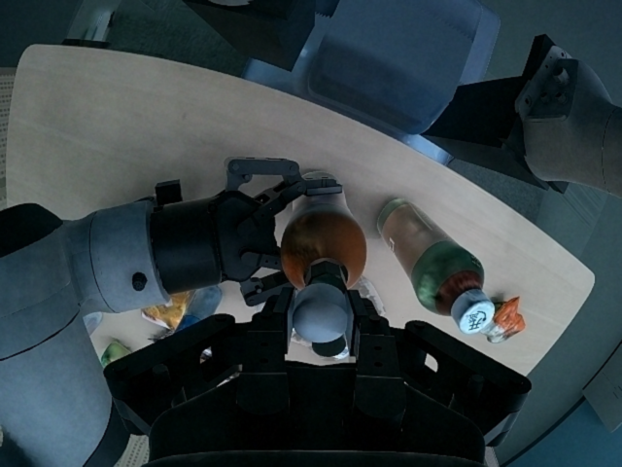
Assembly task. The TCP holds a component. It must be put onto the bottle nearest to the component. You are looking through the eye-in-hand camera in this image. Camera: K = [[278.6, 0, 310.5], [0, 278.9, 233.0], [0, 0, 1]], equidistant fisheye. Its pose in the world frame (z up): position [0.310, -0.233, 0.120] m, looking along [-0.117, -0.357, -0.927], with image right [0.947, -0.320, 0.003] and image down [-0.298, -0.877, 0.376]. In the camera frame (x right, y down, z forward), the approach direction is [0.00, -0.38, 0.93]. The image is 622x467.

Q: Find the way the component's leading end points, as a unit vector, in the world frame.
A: [0.04, -0.01, -1.00]
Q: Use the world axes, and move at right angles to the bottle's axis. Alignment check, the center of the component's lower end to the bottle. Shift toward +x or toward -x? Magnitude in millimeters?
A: 4.9 mm +x
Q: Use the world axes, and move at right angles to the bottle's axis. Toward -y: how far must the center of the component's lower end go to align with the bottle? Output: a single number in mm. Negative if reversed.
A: -3.7
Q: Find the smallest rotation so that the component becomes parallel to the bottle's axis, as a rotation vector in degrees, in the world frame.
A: [0, 2, 0]
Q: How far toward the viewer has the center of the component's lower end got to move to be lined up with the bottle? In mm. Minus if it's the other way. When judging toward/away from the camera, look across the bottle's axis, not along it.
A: 4.7
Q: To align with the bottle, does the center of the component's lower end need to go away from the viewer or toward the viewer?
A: Toward
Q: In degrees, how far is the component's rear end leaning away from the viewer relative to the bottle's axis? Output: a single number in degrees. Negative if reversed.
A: 0.1
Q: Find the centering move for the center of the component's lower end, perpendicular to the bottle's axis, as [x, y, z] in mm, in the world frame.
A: [4.9, 3.7, 0.0]
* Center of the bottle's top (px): (326, 289)
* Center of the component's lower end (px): (320, 304)
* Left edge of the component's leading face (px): (294, 305)
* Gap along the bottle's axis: 7.4 mm
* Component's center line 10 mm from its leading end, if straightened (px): (321, 315)
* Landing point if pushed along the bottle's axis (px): (320, 296)
